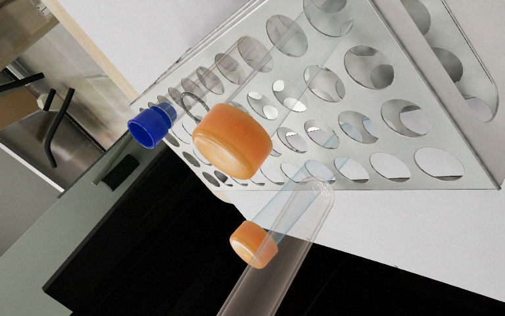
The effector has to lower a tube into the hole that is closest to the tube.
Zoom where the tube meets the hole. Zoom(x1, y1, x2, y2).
zoom(205, 16, 505, 316)
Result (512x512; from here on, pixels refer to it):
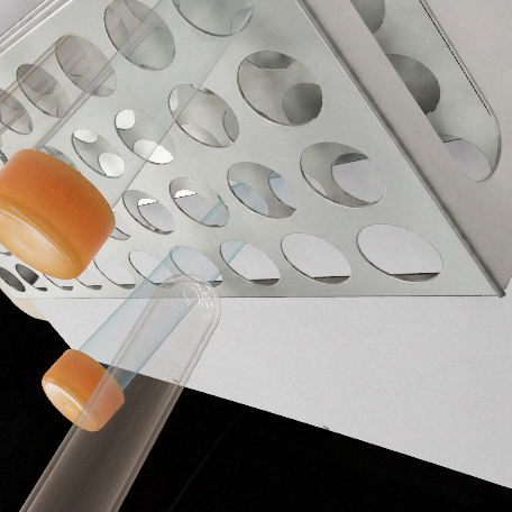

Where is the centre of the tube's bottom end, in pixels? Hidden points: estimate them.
(200, 283)

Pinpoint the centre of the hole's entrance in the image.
(261, 191)

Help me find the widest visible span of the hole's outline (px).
78

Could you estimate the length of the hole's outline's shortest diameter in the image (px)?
45

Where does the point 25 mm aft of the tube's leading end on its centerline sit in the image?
(148, 372)

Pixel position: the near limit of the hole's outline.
(274, 171)

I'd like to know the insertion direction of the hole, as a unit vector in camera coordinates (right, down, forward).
[0.57, -0.72, 0.40]

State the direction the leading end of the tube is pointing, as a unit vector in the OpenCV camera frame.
[0.50, -0.69, 0.52]

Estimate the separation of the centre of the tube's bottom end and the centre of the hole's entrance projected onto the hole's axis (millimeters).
30

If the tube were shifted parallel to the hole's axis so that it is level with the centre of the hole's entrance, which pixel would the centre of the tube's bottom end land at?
(262, 190)

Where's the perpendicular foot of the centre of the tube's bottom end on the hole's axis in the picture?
(198, 284)

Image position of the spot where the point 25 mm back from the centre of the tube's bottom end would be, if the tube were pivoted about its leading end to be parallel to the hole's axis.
(139, 373)

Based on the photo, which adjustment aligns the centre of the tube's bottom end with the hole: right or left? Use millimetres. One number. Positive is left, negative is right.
0

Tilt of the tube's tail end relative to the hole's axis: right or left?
right

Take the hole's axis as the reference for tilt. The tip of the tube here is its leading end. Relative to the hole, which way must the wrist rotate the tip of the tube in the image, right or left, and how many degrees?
Right, 3 degrees

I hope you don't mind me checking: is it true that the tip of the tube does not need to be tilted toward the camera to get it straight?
No

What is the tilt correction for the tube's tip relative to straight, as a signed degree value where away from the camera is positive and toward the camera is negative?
-8°
